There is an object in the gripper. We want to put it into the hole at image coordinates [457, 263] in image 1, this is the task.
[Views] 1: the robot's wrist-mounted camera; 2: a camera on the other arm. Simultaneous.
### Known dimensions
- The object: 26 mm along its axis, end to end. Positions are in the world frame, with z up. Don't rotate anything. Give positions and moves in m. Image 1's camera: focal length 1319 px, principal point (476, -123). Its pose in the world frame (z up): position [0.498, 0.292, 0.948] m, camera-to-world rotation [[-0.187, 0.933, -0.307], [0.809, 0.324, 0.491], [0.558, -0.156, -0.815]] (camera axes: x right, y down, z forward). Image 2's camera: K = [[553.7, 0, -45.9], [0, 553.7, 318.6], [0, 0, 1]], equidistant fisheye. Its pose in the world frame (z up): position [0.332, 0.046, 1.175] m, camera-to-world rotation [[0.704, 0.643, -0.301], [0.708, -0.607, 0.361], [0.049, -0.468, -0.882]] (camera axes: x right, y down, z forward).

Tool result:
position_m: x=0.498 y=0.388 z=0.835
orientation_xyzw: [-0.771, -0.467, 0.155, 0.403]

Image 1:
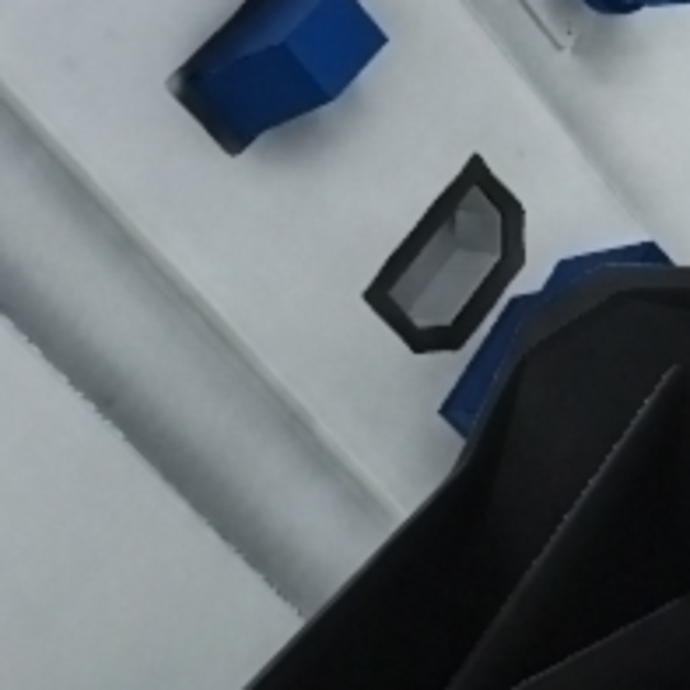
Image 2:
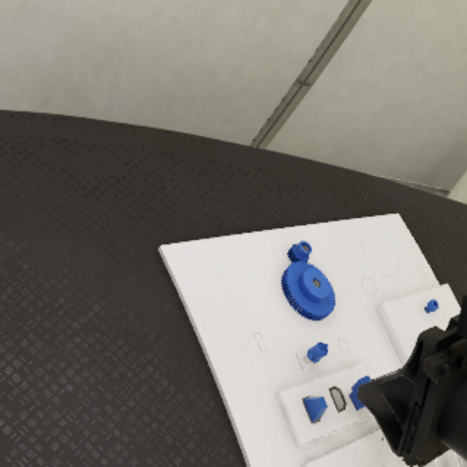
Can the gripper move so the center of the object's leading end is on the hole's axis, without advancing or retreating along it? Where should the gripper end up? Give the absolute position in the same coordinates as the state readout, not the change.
x=0.486 y=0.388 z=0.835
